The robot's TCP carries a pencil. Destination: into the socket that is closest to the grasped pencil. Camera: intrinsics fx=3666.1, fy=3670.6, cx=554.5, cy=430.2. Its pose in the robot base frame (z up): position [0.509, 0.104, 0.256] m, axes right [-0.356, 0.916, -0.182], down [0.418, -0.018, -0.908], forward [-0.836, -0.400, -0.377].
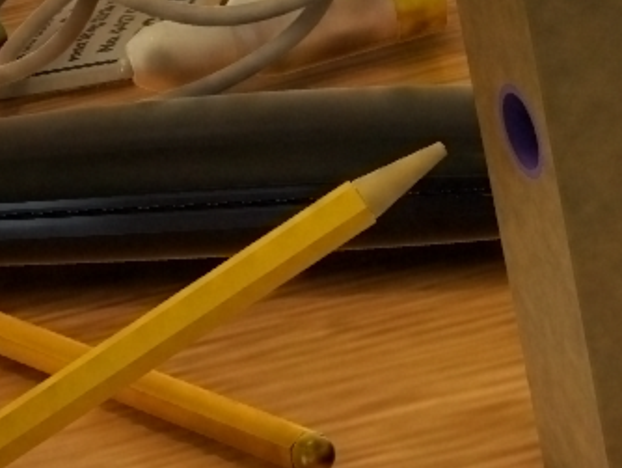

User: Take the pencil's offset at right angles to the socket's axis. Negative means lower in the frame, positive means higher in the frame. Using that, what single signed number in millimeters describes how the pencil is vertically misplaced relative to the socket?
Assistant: +1.2 mm
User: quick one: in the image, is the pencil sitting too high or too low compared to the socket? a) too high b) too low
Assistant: a
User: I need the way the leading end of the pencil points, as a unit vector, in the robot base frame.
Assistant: [-0.56, 0.76, 0.33]
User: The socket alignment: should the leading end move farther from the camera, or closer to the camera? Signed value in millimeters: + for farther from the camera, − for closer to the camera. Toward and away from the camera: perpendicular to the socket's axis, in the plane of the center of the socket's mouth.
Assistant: +1.4
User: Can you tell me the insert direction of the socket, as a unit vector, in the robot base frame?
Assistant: [-0.72, 0.69, 0.00]
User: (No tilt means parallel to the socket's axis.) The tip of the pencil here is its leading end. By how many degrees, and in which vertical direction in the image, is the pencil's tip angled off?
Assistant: 15° up
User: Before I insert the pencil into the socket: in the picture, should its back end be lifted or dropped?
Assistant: Lifted
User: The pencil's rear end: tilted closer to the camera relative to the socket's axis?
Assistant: no
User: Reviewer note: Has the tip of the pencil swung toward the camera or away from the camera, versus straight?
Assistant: The tip has swung 15° toward the camera.
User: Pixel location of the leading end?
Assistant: (444, 147)
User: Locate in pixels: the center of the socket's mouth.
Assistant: (520, 131)
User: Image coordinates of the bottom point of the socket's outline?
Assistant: (533, 170)
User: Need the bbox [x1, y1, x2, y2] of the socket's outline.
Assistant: [502, 92, 539, 170]
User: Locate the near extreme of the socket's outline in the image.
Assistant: (534, 127)
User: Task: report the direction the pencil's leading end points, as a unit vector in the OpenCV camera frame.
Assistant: [0.83, -0.55, 0.04]
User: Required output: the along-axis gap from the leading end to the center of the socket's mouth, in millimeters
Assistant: 12.9
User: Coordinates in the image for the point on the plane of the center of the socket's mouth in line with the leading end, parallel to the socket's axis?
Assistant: (521, 122)
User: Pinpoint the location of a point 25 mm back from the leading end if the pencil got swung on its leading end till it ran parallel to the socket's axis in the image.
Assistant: (290, 196)
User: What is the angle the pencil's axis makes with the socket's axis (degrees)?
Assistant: 22
